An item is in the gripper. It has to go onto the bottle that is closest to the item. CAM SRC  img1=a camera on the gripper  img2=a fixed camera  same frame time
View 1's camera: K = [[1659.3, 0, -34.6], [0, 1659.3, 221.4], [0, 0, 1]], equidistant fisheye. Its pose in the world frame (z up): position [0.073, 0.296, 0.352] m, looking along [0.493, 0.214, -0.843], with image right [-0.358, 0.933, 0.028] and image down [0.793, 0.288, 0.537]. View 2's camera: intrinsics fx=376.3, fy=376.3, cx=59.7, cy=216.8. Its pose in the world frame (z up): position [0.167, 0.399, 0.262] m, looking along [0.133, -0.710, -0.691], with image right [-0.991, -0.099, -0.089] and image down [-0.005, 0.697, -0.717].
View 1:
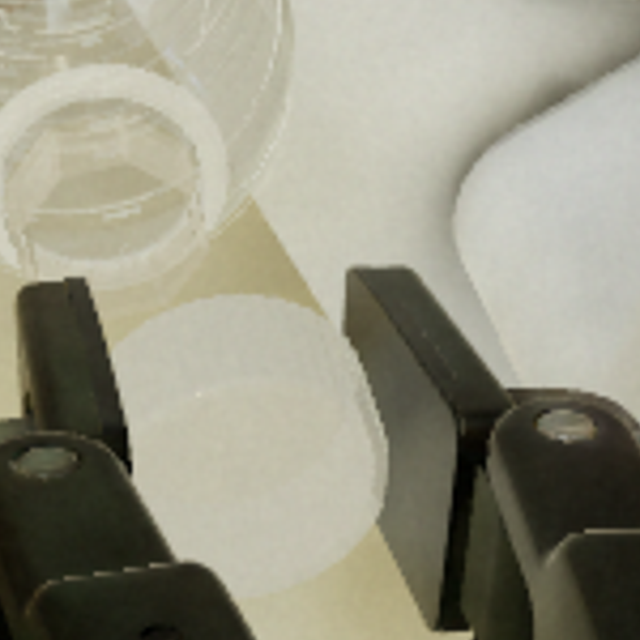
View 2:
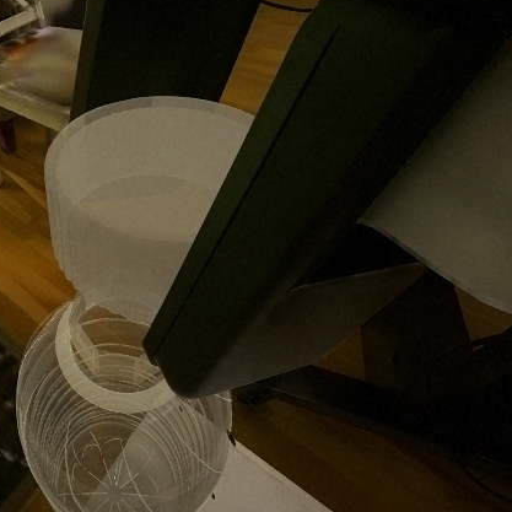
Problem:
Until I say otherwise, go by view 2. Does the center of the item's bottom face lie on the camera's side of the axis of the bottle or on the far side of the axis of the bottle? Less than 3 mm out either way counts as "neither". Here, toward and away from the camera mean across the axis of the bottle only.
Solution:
Camera's side
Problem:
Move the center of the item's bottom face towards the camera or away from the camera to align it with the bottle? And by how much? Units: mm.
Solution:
7 mm away
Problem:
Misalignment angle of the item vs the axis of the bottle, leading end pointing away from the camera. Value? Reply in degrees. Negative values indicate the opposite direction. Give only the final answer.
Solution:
0
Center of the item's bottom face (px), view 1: (224, 410)
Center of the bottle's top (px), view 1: (110, 240)
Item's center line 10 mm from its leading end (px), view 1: (240, 475)
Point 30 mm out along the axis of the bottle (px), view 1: (140, 400)
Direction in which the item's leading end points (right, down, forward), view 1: [-0.03, -0.53, 0.85]
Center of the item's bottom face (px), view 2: (156, 232)
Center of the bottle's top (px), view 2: (123, 310)
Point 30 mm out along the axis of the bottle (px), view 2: (129, 207)
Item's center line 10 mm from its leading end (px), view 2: (164, 174)
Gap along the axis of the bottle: 32 mm
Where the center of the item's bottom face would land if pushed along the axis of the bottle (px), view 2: (142, 345)
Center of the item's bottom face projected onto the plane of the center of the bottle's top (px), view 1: (181, 235)
